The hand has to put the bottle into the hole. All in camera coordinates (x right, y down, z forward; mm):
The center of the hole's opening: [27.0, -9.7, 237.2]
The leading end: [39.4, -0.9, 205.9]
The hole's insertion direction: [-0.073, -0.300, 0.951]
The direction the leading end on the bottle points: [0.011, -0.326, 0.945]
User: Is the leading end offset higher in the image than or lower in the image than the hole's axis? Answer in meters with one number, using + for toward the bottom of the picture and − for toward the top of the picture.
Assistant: -0.001
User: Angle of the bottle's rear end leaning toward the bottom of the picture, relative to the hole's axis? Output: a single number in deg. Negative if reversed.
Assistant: 1.6
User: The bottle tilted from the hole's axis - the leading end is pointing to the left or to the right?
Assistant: right
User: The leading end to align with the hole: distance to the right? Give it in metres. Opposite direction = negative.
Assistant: -0.010
